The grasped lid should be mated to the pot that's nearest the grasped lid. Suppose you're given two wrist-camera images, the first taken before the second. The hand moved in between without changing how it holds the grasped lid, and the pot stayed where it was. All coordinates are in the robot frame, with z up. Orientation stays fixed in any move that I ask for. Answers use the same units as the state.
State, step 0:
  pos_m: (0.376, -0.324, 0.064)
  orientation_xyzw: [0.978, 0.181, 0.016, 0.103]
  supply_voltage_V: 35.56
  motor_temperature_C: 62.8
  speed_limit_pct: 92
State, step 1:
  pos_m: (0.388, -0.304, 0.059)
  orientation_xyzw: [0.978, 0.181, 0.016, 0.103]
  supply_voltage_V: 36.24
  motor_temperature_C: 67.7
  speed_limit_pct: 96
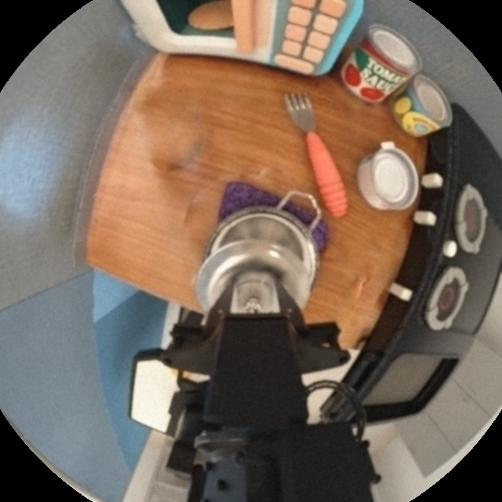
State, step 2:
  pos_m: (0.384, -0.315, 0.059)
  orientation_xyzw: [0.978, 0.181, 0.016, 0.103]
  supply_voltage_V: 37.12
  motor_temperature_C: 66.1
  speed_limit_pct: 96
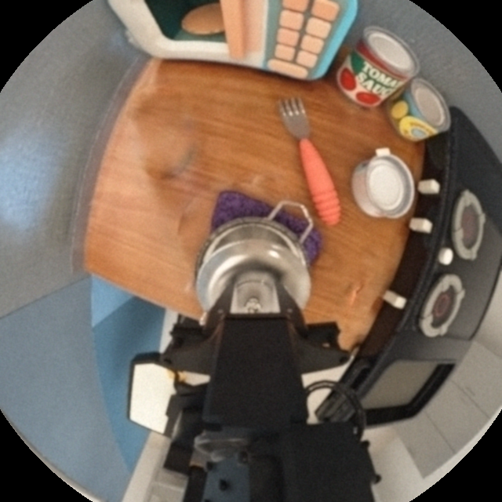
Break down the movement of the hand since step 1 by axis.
(-0.004, -0.011, 0.000)
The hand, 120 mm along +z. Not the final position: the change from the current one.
(0.000, 0.000, 0.120)
